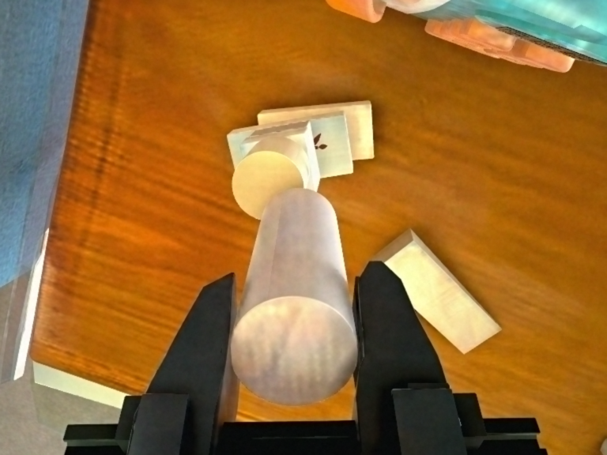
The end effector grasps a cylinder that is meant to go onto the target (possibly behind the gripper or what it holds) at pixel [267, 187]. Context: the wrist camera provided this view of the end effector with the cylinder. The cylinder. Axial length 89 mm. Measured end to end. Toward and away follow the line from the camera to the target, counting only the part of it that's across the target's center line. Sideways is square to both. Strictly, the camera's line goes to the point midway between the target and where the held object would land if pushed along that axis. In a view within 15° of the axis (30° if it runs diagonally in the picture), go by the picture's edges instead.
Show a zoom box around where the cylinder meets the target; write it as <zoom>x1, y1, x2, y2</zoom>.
<zoom>140, 85, 510, 455</zoom>
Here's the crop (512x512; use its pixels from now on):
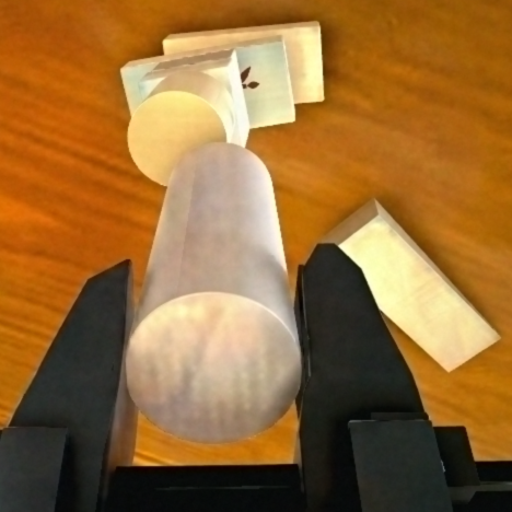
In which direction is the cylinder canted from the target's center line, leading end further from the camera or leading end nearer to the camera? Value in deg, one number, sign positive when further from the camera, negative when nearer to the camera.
3
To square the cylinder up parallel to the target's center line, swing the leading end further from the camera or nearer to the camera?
Nearer
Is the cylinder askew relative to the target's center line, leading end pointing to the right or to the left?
Left
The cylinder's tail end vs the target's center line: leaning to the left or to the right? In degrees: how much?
Right, 4°
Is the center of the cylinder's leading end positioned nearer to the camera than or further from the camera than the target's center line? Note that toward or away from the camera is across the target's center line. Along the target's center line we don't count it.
Further
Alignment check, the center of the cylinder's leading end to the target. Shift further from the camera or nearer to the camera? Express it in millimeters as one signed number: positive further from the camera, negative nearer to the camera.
-6.7
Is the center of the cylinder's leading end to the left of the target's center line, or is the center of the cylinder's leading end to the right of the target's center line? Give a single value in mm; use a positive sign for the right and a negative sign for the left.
16.9
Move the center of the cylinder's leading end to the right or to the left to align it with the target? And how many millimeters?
Left, 16.9 mm
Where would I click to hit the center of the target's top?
[177, 140]
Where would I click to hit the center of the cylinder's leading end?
[220, 192]
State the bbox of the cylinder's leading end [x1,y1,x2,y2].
[168, 141, 272, 239]
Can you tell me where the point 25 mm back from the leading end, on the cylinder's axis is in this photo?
[219, 225]
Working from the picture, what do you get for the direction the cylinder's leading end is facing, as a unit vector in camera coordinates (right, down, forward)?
[0.01, -0.35, 0.94]
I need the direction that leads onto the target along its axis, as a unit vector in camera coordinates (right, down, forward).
[0.09, -0.36, 0.93]
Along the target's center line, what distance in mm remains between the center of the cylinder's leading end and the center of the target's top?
8.1 mm
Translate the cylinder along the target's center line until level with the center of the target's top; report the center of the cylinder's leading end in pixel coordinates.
[223, 182]
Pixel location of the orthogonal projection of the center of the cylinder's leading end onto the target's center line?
[172, 149]
